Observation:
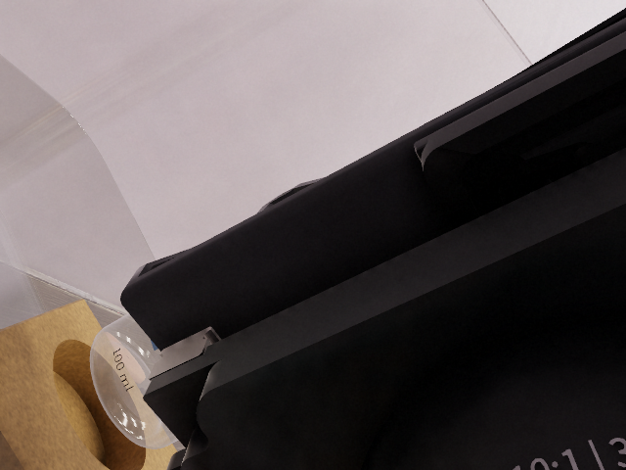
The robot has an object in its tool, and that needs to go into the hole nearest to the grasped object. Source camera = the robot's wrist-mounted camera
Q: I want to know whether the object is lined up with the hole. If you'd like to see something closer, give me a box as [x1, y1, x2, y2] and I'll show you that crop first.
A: [0, 270, 200, 470]
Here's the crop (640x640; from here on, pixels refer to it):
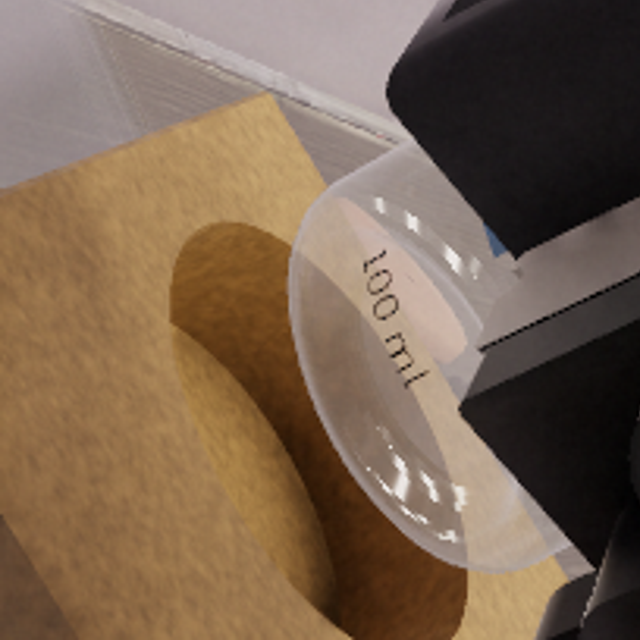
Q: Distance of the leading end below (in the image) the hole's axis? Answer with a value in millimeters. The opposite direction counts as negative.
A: 0
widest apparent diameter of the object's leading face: 419 px
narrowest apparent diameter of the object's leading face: 212 px
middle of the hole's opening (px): x=329, y=432
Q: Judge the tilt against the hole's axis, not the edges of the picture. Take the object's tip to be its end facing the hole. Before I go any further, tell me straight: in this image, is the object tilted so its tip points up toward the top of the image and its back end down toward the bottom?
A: Yes
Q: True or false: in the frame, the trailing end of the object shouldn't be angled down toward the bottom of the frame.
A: True
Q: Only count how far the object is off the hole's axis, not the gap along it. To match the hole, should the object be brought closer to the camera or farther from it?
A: Farther
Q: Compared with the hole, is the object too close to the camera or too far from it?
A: Too close
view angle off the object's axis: 62°
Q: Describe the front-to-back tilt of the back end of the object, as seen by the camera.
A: Leaning toward the camera
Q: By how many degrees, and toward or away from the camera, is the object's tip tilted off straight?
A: 8 degrees, away from the camera.
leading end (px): x=418, y=380
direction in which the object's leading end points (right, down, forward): [-0.86, 0.49, 0.13]
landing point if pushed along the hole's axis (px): x=321, y=437
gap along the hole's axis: 10 mm
